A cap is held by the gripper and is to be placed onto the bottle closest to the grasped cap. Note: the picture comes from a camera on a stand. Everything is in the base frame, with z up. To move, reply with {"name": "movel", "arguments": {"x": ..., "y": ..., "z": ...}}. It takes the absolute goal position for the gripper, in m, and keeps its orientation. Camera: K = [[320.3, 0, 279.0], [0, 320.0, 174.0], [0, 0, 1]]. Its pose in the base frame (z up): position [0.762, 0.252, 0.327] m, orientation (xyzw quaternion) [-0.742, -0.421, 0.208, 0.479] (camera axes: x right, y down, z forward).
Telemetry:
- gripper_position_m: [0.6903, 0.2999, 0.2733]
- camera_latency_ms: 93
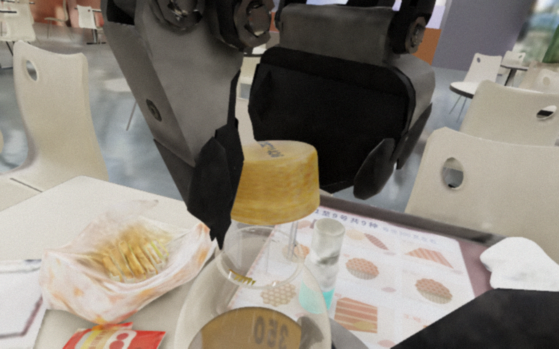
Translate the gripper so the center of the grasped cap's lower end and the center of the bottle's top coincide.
{"name": "movel", "arguments": {"x": 0.6873, "y": 0.2991, "z": 0.2674}}

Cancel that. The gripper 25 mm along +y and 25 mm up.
{"name": "movel", "arguments": {"x": 0.6903, "y": 0.3249, "z": 0.2983}}
